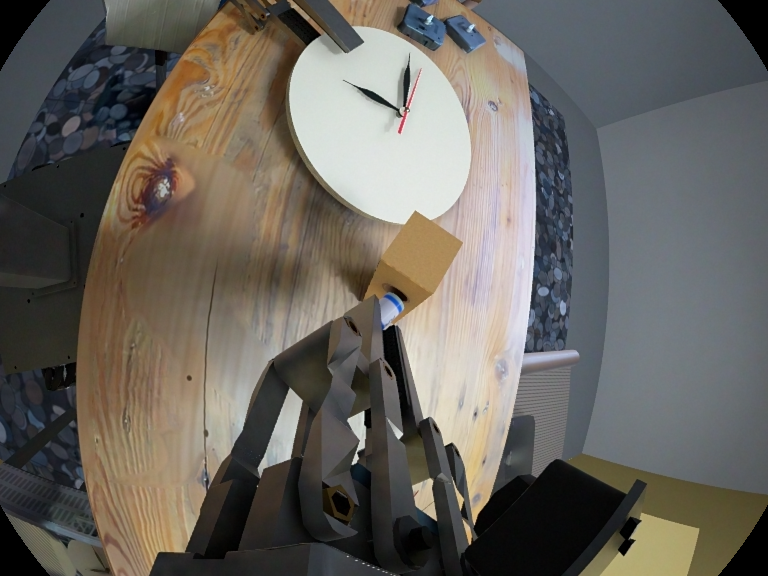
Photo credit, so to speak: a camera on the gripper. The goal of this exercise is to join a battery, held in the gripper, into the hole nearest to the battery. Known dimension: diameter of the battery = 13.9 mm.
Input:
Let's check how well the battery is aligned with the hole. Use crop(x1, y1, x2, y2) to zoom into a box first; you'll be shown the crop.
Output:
crop(330, 240, 430, 340)
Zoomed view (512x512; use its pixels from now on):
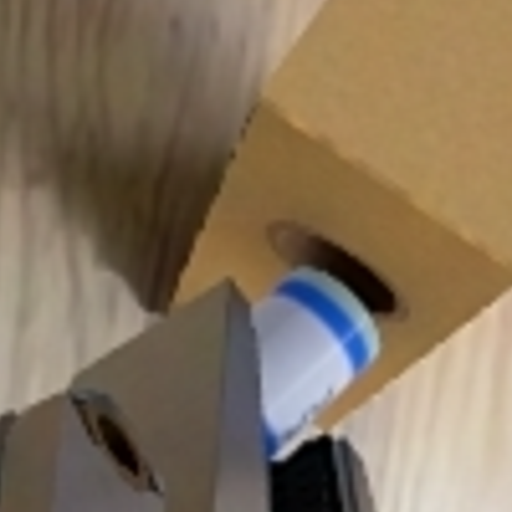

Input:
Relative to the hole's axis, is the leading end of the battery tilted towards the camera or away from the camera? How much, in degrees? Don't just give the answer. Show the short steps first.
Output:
If it were straight, the battery would be seen about 73° from end-on
It's seen about 66° from end-on
Its rear end leans 73 - 66 = 7° towards the camera, so its leading end points away from the camera
So: 7° away

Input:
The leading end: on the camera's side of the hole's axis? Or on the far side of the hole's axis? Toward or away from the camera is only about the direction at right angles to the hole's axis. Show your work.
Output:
Leading end at (337, 311), hole at (336, 273)
Gap along the axis ≈ 2.9 mm
Pushed straight in, it lands at (350, 291)
Its miss has a component of 8.6 px away from the camera
Scale that way ≈ 2.67 px/mm
Offset = 8.6 / 2.67 = 3.2 mm
So: Far side
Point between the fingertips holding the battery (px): (219, 433)
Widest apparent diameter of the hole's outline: 141 px
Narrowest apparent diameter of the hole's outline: 45 px
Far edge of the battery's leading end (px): (323, 330)
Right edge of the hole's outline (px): (396, 311)
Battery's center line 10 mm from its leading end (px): (280, 366)
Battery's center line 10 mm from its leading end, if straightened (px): (292, 379)
